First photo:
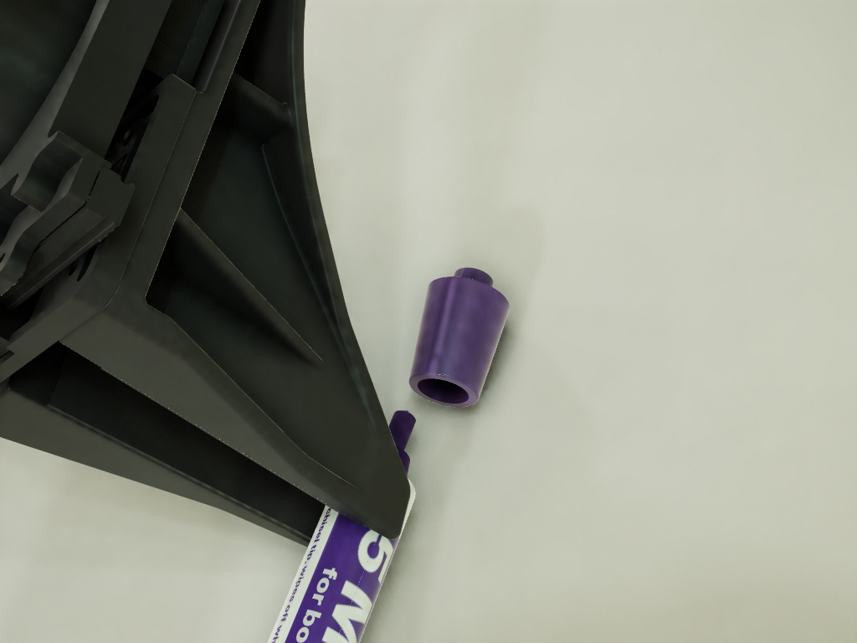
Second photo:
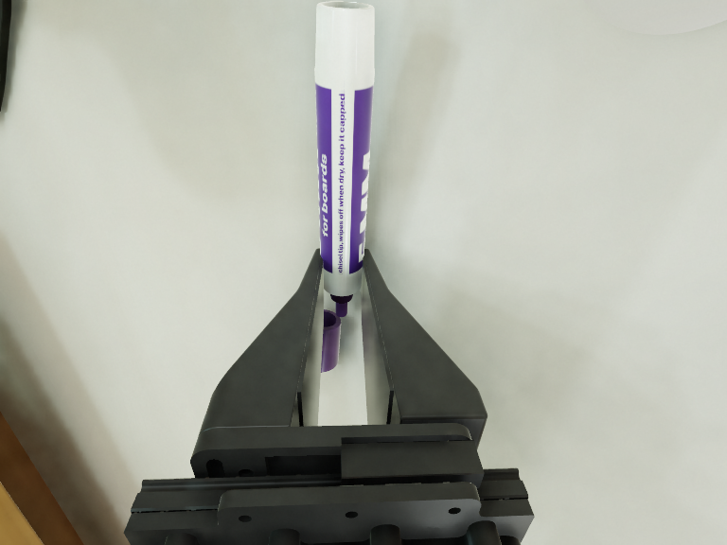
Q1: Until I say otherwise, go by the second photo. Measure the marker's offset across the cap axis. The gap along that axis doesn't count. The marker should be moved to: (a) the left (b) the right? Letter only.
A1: a
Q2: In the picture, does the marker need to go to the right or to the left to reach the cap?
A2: It needs to go to the left.
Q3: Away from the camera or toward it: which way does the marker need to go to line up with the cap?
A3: away
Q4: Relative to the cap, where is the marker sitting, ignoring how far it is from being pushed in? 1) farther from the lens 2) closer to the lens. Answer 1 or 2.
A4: 2
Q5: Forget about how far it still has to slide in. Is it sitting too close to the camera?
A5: Yes
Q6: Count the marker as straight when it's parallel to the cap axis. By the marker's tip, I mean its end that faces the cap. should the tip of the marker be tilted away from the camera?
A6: no
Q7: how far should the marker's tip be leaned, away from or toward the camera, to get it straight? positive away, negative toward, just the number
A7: -11°
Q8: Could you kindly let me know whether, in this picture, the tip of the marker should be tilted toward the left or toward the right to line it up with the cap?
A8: The tip should be tilted toward the left.
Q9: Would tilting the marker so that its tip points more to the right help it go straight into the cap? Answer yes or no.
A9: no
